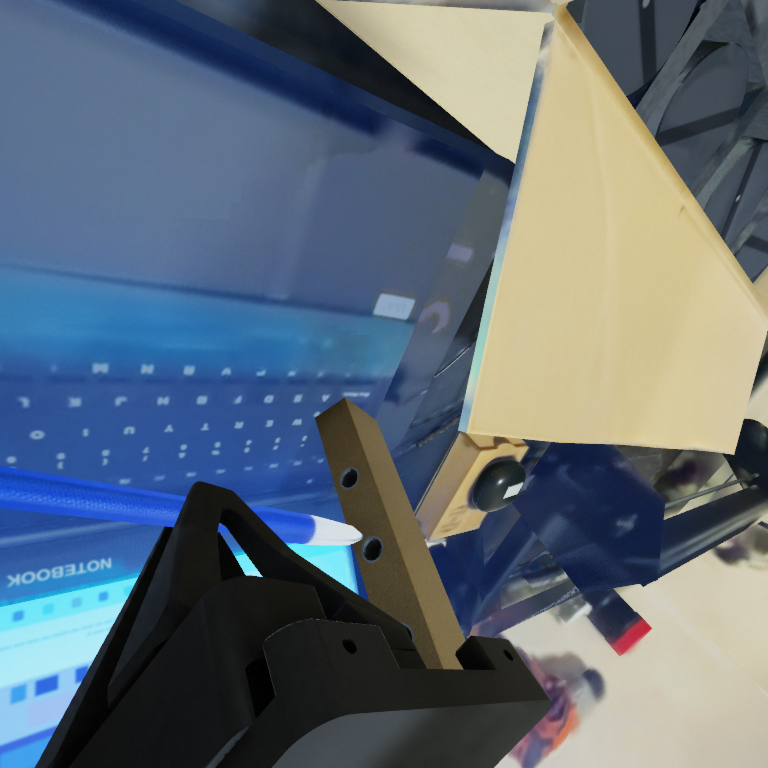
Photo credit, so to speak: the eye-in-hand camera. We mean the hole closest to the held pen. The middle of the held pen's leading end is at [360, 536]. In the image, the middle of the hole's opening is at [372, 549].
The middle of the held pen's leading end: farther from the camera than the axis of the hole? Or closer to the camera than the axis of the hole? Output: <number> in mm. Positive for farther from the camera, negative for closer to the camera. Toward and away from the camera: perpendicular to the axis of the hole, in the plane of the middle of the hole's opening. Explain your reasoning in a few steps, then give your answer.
Leading end at [360, 536], hole at [372, 549]
Gap along the axis ≈ 16.0 mm
Pushed straight in, it lands at [377, 543]
Its miss has a component of 3.7 px closer to the camera
Scale that way ≈ 1.75 px/mm
Offset = 3.7 / 1.75 = 2.1 mm
Answer: -2.1
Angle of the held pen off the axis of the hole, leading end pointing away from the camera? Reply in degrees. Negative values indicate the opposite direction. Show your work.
If it were straight, the held pen would be seen about 34° from end-on
It's seen about 39° from end-on
Its rear end leans 39 - 34 = 5° farther from the camera, so its leading end points closer to the camera
Answer: -5
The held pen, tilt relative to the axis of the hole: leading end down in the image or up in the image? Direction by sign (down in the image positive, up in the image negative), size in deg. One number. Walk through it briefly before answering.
Leading end at [360, 536]
50 mm back along its center line: [277, 525]
If it were straight, that would be at [289, 511]
The difference has a component of 17.5 px down in the image
At about 2.8 px/mm, that's 17.5 / 2.8 = 6.2 mm
Its rear end leans asin(6.2 / 50) = 7° that way, so its leading end points up in the image
Answer: -7
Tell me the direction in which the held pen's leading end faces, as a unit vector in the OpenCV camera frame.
[0.59, 0.33, 0.74]
